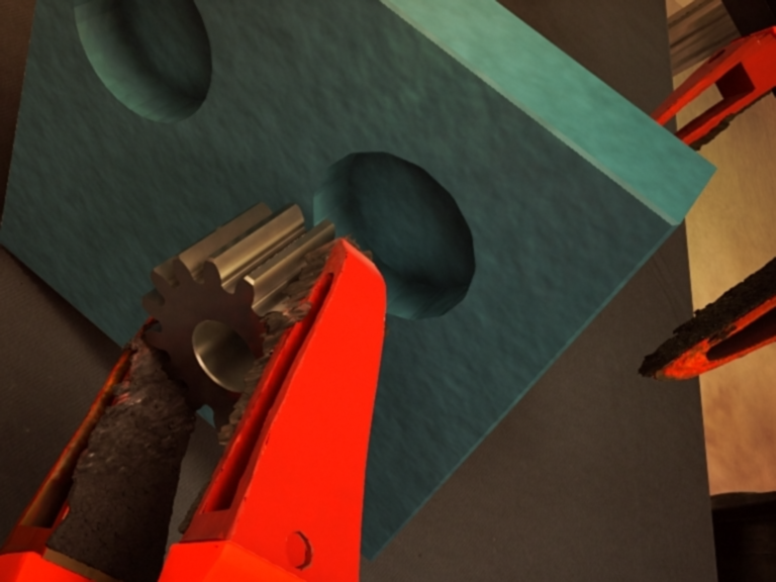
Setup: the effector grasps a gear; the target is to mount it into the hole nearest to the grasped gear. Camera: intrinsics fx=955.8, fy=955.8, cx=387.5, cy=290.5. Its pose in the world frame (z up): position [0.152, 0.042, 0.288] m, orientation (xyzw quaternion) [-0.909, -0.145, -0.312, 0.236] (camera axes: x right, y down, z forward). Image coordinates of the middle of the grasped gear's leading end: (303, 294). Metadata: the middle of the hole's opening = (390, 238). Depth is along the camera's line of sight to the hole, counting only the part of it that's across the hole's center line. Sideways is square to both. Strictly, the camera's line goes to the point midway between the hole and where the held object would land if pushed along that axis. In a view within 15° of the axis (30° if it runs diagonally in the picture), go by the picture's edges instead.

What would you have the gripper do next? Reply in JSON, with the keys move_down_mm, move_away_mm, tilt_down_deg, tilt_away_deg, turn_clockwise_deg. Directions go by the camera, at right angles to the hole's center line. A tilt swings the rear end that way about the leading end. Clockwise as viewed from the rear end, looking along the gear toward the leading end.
{"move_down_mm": 3.4, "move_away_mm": -1.5, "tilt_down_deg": 2, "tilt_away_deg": 1, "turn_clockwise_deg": 0}

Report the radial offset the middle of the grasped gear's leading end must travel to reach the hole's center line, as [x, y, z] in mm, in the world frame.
[2.7, -1.7, 1.9]

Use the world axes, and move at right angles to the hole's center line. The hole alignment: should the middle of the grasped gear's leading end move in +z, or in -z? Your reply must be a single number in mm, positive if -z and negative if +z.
-2

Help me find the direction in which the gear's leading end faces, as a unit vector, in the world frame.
[0.57, 0.82, -0.01]

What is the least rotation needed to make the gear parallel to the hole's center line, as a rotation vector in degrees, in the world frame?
[0, 0, 2]
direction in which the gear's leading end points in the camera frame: [0.52, -0.46, 0.72]
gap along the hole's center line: 30 mm
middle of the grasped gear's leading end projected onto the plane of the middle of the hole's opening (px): (377, 230)
